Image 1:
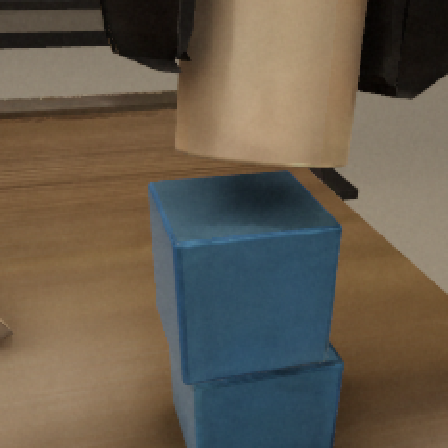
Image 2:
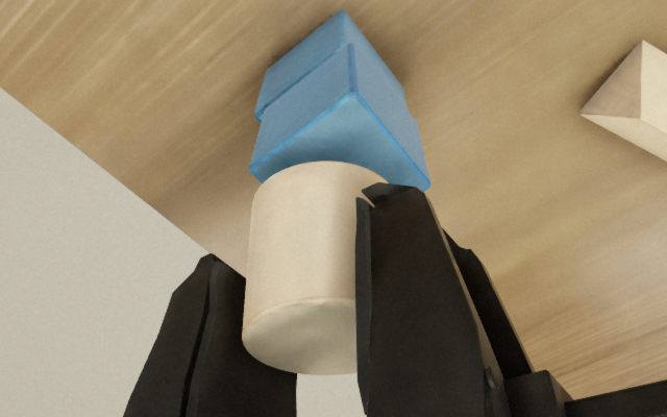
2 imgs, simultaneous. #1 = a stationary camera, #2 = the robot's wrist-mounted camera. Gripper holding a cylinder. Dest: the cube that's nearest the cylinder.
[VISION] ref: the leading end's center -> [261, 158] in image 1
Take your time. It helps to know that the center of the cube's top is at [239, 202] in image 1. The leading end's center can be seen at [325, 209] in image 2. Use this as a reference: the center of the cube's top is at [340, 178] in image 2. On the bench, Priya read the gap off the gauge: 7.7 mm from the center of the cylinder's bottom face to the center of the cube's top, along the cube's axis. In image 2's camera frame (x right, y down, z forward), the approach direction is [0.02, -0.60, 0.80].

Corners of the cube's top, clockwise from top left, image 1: [144, 180], [289, 169], [347, 226], [172, 245]
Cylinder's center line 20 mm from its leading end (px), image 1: [272, 29]
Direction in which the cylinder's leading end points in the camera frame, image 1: [-0.08, 0.94, 0.34]
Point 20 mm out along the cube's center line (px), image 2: [340, 240]
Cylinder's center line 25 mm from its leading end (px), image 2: [327, 321]
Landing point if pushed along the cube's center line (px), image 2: [326, 187]
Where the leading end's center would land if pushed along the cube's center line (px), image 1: [259, 200]
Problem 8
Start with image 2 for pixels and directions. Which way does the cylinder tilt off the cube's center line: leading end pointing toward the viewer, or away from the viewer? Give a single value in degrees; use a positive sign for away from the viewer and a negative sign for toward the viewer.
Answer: -14
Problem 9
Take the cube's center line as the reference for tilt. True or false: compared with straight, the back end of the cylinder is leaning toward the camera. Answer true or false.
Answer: false
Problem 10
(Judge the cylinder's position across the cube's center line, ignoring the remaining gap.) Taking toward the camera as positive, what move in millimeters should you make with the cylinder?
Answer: 2.4 mm
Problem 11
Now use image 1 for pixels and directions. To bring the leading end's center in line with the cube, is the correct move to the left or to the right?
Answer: Left
